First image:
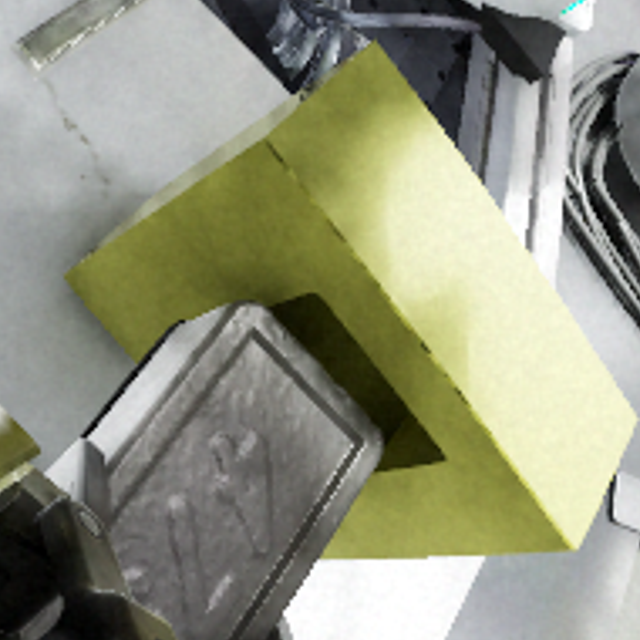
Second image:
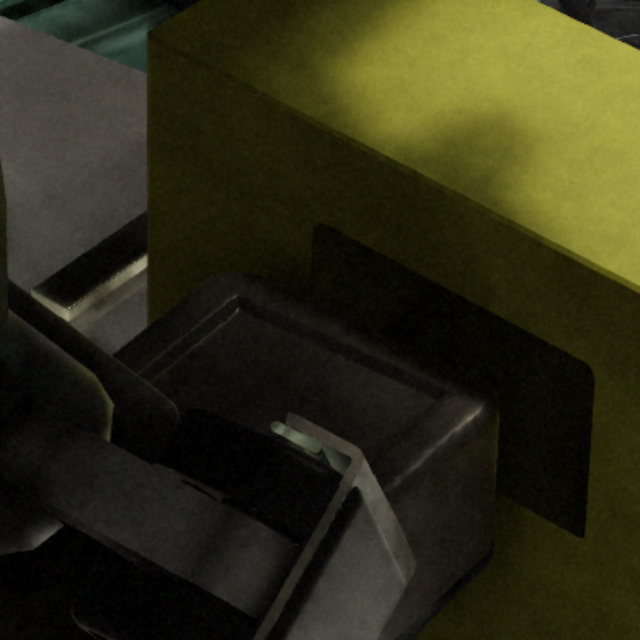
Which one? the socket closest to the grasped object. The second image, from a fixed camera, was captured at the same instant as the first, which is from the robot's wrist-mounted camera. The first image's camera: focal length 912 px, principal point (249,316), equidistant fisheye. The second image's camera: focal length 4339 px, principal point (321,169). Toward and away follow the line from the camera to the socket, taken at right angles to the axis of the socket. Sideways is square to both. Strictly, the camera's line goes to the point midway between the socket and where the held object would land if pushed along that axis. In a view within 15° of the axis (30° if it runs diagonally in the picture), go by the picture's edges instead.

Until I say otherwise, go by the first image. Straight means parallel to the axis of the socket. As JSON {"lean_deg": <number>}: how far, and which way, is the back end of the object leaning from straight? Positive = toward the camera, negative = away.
{"lean_deg": -3}
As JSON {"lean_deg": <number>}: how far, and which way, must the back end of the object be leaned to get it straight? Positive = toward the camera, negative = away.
{"lean_deg": 3}
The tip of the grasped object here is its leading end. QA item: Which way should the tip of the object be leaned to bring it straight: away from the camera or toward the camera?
The tip should be leaned 3° away from the camera.
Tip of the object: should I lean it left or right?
Right.
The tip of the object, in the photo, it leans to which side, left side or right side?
left
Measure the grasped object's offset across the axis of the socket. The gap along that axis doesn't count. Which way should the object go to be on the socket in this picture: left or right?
right
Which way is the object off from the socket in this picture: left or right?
left
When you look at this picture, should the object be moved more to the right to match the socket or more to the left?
right
